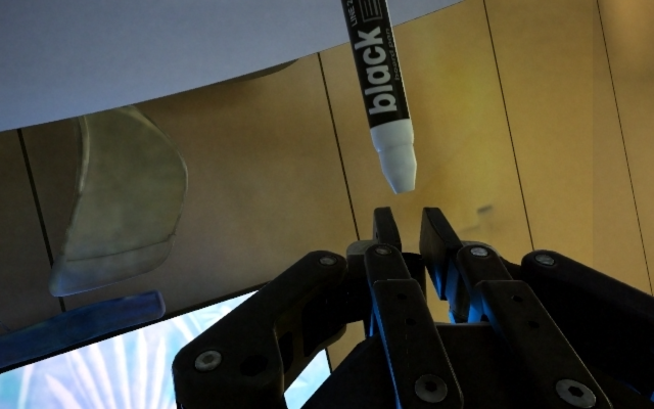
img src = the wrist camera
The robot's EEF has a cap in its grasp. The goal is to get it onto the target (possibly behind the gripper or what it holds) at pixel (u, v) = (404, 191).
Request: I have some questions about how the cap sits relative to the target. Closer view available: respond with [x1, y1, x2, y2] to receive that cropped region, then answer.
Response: [350, 160, 460, 270]
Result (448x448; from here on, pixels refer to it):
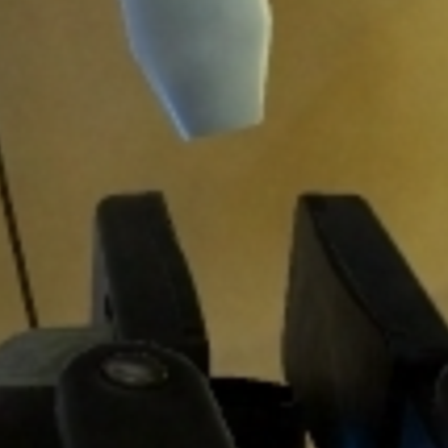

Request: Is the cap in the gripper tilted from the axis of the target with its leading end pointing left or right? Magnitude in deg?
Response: Right, 14°

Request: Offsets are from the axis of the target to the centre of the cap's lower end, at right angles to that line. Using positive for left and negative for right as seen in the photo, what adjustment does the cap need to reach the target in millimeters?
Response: -4.9 mm

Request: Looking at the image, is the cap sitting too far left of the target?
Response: Yes

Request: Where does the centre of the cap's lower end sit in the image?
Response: (228, 390)

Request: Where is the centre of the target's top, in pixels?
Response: (222, 130)

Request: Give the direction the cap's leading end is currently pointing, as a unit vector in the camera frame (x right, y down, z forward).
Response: [0.02, -1.00, -0.09]

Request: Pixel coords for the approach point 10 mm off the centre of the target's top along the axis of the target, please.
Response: (242, 225)

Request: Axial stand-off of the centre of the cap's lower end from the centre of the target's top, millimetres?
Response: 26.4 mm

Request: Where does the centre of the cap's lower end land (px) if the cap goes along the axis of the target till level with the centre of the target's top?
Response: (174, 141)
